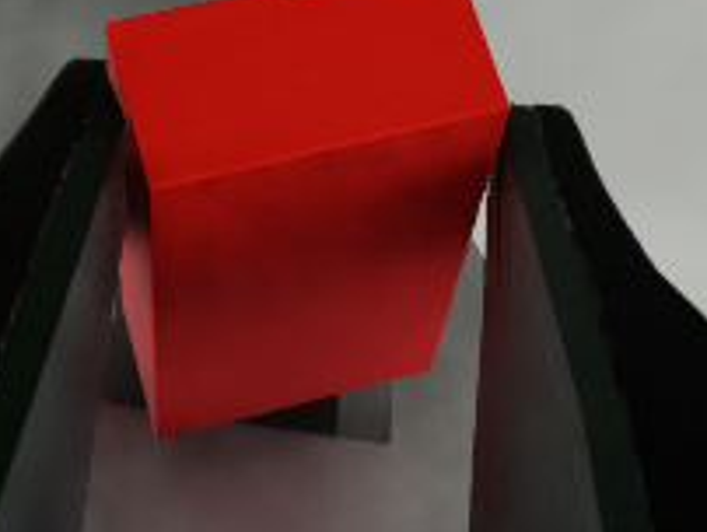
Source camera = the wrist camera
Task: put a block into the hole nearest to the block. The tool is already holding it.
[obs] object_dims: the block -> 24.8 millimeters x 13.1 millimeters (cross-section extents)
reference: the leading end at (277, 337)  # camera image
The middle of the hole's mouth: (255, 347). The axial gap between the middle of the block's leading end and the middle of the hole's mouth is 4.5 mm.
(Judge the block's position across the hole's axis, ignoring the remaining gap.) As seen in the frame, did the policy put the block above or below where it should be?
Below
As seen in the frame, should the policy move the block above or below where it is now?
Above
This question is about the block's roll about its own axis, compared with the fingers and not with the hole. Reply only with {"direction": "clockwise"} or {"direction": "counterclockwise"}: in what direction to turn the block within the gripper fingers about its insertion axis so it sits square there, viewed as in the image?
{"direction": "clockwise"}
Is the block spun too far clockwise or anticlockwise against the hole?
anticlockwise
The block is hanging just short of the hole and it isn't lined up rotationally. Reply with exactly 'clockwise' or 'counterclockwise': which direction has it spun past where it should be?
counterclockwise
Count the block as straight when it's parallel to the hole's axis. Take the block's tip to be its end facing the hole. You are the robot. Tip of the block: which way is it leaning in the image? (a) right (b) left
a
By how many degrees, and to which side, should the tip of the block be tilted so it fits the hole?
15° to the left
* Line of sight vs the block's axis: 21°
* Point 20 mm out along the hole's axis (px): (327, 263)
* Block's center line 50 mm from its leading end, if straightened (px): (498, 82)
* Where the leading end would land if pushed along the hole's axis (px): (261, 354)
